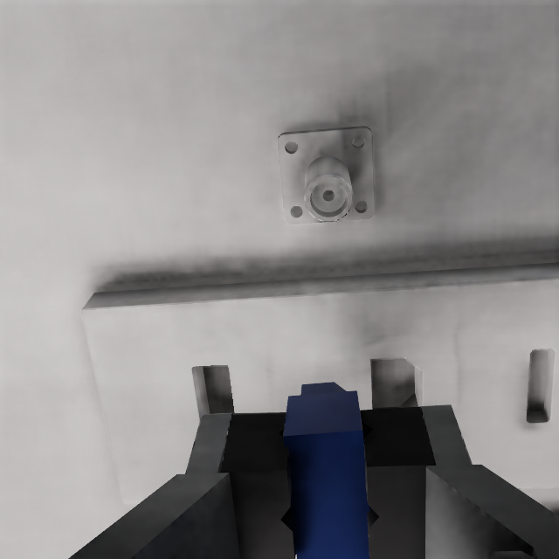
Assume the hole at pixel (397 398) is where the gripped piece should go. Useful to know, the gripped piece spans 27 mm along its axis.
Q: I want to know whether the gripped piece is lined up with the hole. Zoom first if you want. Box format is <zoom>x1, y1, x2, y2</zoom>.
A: <zoom>160, 249, 470, 559</zoom>
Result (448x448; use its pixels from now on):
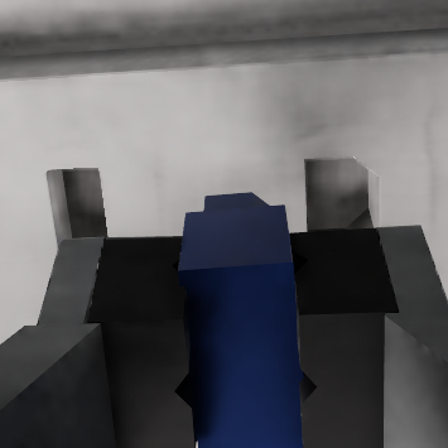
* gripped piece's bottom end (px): (242, 253)
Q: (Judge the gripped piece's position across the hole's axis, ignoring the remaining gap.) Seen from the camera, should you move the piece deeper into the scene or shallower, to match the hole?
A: Deeper
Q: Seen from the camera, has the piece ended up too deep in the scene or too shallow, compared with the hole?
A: Too shallow
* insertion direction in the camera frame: [0.04, -0.38, 0.92]
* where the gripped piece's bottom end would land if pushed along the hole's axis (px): (240, 205)
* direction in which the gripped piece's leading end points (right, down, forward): [0.06, -0.20, 0.98]
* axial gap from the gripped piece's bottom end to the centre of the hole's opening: 12 mm
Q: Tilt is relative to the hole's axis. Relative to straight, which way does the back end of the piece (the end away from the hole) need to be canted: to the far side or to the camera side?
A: Far side
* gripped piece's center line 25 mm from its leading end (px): (244, 352)
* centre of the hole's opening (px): (343, 215)
